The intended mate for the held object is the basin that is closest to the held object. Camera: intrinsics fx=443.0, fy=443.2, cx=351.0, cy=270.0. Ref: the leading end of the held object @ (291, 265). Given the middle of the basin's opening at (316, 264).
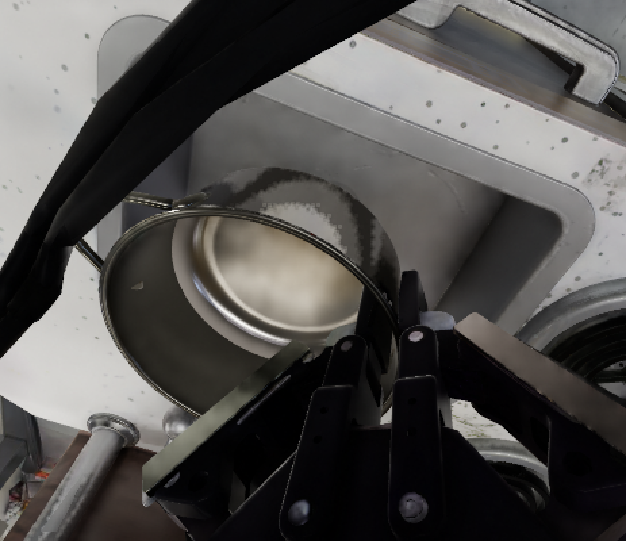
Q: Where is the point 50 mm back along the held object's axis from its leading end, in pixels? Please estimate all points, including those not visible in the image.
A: (258, 330)
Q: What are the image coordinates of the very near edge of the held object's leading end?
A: (319, 182)
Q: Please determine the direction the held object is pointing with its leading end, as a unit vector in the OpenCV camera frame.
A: [0.18, -0.57, 0.80]
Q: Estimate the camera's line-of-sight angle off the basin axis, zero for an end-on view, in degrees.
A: 37°
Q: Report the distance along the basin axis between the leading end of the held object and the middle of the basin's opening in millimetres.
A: 19 mm
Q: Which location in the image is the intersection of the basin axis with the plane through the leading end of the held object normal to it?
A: (310, 284)
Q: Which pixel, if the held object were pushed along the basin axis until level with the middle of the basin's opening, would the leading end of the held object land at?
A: (299, 246)
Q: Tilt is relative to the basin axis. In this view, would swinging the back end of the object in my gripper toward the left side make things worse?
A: Yes
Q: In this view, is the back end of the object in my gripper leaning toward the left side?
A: Yes
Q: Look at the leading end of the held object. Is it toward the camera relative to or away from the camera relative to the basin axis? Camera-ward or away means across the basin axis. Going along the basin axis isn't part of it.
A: toward
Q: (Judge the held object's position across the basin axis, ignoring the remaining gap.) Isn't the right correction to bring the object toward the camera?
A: No
